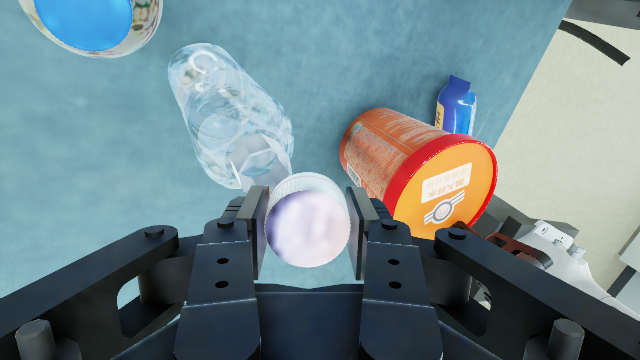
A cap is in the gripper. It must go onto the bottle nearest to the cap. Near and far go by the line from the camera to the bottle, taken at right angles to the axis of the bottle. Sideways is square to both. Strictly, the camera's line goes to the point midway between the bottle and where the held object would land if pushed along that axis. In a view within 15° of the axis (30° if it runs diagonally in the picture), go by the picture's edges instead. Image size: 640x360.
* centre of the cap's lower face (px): (307, 209)
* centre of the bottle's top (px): (266, 173)
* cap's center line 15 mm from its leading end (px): (307, 224)
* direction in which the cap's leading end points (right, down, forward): [-0.03, -0.30, 0.95]
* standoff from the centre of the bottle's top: 0.0332 m
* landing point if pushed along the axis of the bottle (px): (280, 171)

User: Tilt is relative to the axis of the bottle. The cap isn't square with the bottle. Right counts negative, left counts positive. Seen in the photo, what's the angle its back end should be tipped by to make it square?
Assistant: -13.4°

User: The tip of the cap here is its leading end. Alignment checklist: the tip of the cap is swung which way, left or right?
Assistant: right

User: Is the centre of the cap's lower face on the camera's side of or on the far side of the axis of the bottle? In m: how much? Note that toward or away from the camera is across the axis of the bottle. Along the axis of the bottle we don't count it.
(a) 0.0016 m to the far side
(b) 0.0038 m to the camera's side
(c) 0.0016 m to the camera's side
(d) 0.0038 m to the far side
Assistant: d

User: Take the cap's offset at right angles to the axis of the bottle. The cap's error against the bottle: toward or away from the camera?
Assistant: Away

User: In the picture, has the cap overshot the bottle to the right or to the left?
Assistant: It has overshot to the right.

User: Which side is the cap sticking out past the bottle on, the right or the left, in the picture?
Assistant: right

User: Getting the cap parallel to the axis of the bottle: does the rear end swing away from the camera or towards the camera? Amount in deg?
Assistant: 23.9 degrees away

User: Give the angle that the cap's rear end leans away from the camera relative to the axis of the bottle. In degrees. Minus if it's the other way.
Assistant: -23.9
